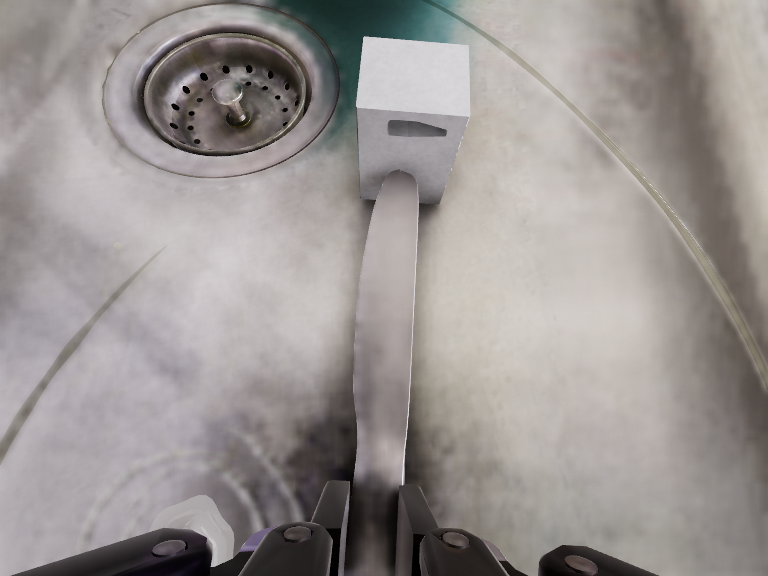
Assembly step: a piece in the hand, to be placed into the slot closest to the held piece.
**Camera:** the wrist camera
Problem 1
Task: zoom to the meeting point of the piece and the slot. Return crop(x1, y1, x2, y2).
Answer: crop(250, 40, 490, 280)
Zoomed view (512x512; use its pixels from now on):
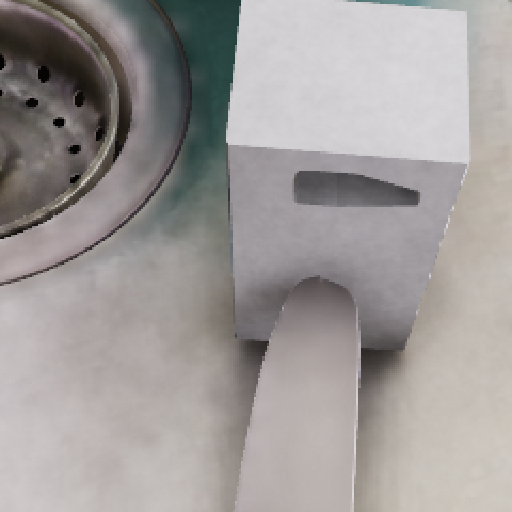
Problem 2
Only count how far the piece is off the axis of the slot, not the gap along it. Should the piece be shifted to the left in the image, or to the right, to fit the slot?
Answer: It should be shifted to the right.
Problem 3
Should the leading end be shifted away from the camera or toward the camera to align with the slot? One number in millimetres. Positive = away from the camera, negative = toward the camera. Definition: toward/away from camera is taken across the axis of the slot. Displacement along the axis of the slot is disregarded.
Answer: -20.1
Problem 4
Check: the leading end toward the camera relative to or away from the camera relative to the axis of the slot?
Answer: Away
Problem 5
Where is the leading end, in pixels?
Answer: [321, 277]
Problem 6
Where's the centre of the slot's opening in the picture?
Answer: [356, 191]
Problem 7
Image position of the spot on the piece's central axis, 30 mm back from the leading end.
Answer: [310, 428]
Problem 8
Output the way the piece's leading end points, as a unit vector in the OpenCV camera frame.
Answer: [0.07, -0.94, 0.32]
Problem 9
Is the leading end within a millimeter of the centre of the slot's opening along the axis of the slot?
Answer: Yes
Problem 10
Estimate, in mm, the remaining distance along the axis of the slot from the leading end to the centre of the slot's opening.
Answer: 0.5 mm
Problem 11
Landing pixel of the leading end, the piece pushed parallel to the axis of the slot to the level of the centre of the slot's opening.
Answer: [321, 275]
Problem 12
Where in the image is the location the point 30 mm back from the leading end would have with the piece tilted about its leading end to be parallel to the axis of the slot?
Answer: [313, 428]
